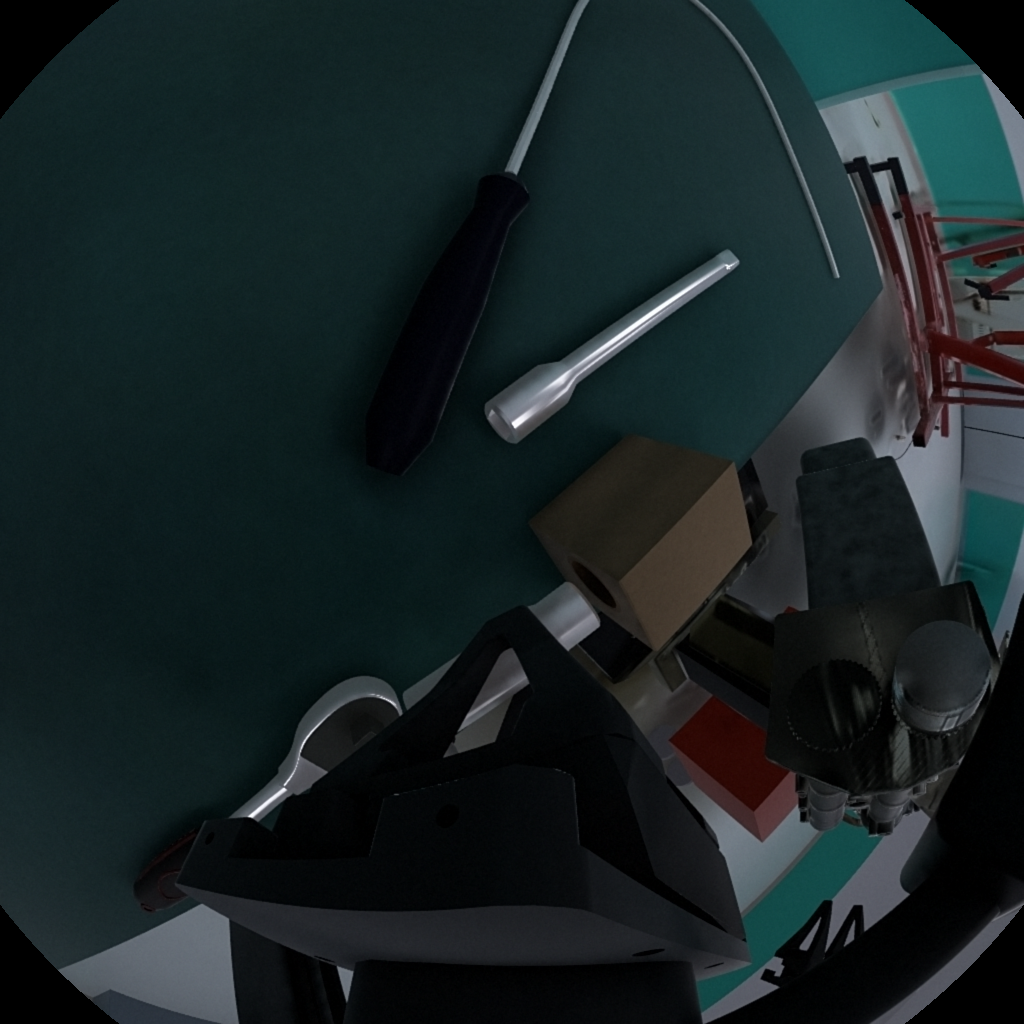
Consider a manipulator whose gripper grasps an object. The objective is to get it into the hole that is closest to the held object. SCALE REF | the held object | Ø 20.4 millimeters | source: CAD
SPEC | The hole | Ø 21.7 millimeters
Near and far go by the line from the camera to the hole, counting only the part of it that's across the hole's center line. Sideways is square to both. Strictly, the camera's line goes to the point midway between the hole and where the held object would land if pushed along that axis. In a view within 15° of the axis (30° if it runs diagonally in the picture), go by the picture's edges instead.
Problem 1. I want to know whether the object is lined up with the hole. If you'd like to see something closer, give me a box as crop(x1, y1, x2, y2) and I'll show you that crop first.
crop(470, 500, 700, 730)
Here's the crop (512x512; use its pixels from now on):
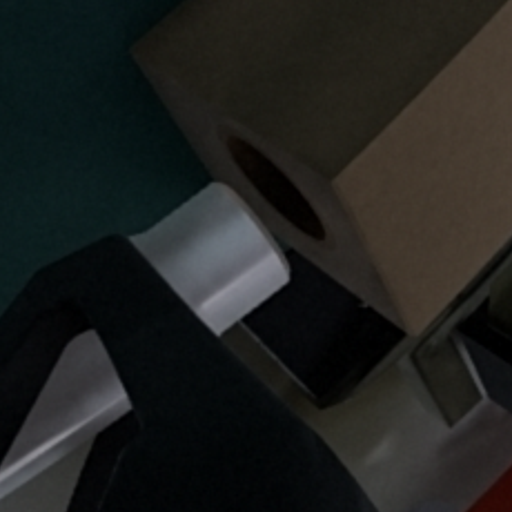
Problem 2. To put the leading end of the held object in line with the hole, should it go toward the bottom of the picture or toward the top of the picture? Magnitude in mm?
up, 2.3 mm
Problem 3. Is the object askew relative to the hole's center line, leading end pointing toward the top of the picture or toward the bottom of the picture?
down
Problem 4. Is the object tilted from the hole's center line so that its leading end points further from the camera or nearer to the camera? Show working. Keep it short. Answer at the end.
If it were straight, the object would be seen about 80° from end-on
It's seen about 82° from end-on
Its rear end leans 82 - 80 = 2° further from the camera, so its leading end points nearer to the camera
Answer: nearer
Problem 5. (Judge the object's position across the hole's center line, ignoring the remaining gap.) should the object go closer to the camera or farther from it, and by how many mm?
farther from the camera, 6.7 mm
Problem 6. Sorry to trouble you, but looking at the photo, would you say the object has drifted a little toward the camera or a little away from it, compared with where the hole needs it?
toward
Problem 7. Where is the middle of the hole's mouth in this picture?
(275, 188)
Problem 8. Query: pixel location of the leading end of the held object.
(255, 228)
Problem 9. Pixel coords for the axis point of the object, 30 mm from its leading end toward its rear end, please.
(86, 353)
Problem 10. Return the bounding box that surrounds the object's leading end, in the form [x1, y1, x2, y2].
[217, 178, 294, 277]
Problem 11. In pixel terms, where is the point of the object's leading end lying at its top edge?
(217, 179)
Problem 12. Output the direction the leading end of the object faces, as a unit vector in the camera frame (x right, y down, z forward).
[0.81, -0.57, 0.13]
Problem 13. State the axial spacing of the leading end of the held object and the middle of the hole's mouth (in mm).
7.6 mm
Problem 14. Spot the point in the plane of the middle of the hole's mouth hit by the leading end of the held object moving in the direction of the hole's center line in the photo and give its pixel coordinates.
(292, 192)
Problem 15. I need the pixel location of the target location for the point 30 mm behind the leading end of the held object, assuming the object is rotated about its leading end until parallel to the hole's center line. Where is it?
(98, 369)
